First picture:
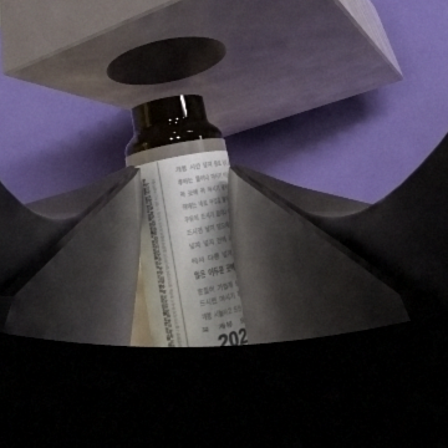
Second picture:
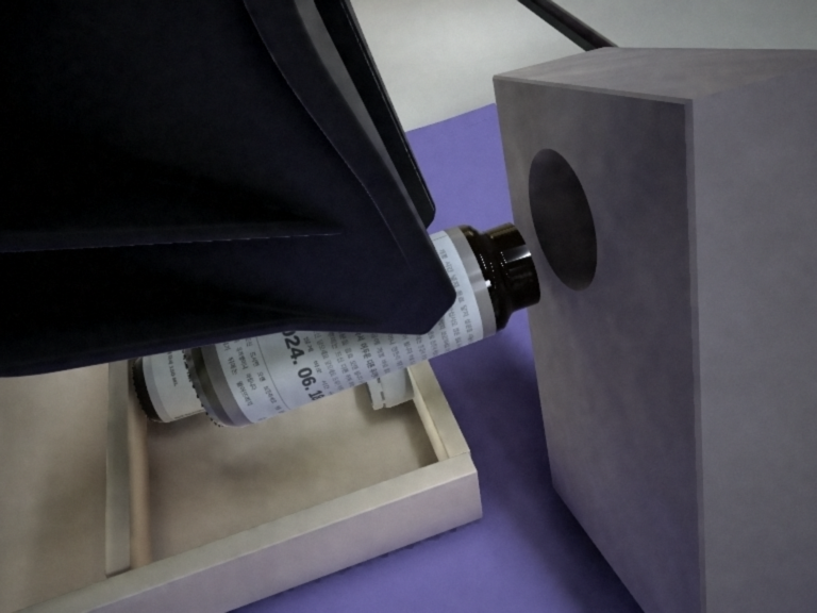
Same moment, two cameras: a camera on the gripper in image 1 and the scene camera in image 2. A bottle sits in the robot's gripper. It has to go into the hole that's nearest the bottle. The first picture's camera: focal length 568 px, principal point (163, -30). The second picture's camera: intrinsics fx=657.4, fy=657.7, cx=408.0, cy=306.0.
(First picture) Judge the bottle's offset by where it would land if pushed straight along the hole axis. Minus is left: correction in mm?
1.9 mm
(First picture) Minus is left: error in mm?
-1.9 mm
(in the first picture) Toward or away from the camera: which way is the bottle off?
Away from the camera
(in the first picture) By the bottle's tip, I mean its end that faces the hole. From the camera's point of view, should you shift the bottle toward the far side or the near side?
The near side
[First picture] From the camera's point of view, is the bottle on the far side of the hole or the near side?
The far side
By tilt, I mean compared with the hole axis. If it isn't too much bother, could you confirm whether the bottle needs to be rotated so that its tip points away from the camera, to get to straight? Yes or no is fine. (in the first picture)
Yes
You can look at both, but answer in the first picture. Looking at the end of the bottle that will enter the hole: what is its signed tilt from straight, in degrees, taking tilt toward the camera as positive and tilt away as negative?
6°
